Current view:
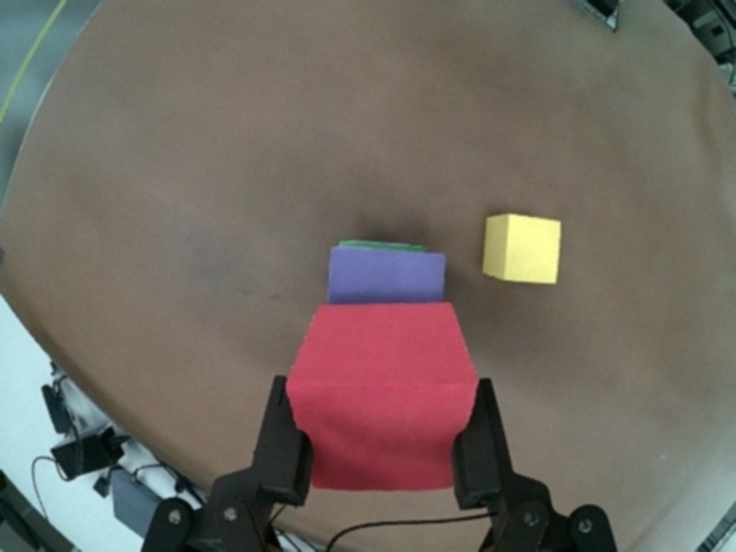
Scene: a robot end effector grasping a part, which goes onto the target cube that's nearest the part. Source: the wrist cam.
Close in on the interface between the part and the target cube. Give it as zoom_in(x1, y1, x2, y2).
zoom_in(210, 182, 580, 552)
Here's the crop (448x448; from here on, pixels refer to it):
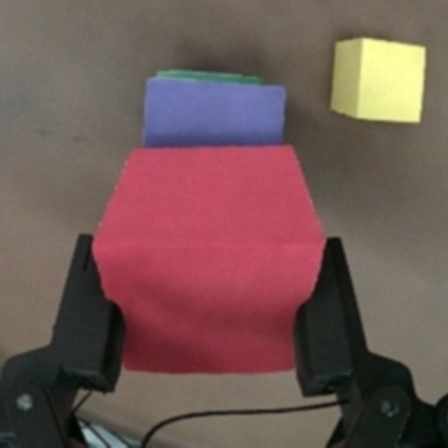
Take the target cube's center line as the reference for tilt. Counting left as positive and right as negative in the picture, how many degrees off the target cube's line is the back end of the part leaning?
6.6°
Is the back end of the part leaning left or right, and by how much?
Left, 6.6°
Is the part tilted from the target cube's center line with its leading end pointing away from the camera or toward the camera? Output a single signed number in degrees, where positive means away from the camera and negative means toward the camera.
-14.8
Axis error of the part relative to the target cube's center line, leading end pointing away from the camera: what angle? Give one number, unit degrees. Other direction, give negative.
-14.8
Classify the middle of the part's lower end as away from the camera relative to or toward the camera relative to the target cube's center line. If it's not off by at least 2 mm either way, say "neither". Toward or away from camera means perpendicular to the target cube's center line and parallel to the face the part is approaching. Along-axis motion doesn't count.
Away
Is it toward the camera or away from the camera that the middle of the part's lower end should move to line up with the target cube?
Toward
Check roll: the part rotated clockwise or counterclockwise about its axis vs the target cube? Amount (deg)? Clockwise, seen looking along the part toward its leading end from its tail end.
Counterclockwise, 5.4 degrees
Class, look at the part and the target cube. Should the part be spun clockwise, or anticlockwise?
clockwise
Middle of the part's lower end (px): (212, 209)
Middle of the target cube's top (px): (212, 153)
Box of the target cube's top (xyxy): [139, 76, 287, 222]
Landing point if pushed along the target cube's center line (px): (211, 201)
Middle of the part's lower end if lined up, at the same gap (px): (213, 158)
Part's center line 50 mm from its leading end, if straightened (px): (221, 268)
